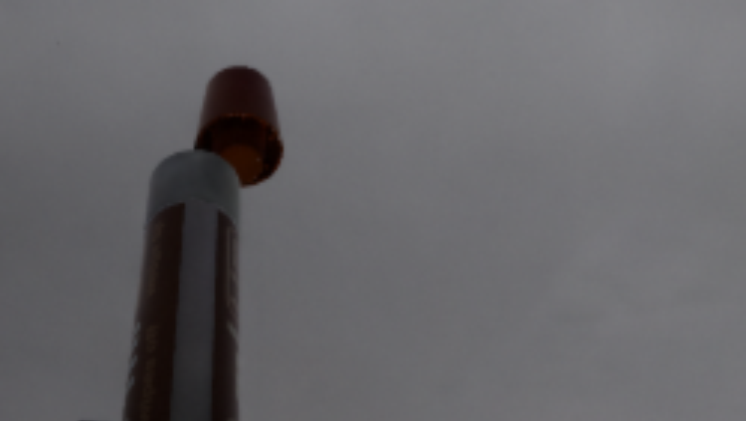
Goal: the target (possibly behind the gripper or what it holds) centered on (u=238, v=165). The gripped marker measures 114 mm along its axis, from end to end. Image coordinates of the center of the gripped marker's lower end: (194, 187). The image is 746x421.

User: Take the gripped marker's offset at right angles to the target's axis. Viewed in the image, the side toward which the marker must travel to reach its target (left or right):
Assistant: Right
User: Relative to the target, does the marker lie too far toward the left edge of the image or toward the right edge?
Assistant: It lies too far toward the left edge.
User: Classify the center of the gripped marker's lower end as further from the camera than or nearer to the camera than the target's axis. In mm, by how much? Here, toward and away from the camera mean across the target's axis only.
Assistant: 2.5 mm nearer
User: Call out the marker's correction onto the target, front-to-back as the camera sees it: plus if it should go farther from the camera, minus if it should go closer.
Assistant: +2.5 mm
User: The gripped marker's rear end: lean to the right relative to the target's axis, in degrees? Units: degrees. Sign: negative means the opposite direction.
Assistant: 0
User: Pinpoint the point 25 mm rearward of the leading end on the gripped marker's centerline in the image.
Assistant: (190, 268)
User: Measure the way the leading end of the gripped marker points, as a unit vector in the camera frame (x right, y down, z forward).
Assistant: [0.06, -0.49, 0.87]
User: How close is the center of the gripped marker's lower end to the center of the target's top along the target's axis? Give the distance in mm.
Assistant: 11.8 mm
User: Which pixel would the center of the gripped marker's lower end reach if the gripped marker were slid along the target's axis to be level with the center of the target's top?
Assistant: (196, 154)
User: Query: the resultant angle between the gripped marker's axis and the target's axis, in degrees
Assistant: 1
